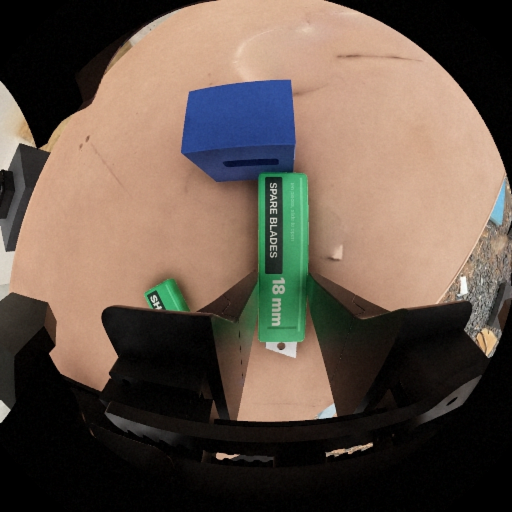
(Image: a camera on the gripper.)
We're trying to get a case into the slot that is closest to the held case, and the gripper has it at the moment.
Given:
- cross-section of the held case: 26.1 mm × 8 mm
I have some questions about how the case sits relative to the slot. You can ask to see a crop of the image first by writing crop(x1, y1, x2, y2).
crop(180, 120, 410, 350)
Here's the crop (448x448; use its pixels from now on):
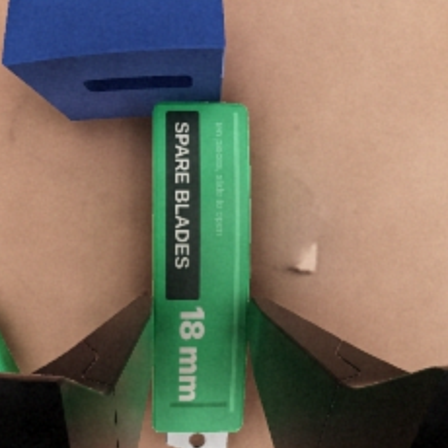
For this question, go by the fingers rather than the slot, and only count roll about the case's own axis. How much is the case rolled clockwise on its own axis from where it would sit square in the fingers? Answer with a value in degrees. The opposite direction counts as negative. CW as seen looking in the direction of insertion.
0
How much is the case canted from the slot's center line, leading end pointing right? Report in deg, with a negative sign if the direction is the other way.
0
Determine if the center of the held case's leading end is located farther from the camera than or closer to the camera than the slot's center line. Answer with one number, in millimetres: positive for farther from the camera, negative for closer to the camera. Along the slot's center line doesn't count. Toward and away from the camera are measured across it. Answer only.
+14.4
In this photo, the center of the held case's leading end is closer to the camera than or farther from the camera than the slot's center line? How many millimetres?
farther, 14.4 mm
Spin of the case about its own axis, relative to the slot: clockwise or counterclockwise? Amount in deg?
clockwise, 6°
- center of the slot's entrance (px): (138, 83)
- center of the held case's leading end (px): (200, 104)
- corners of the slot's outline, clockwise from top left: (80, 81), (191, 74), (193, 87), (90, 92)
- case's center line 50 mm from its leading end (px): (200, 284)
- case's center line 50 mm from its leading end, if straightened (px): (200, 284)
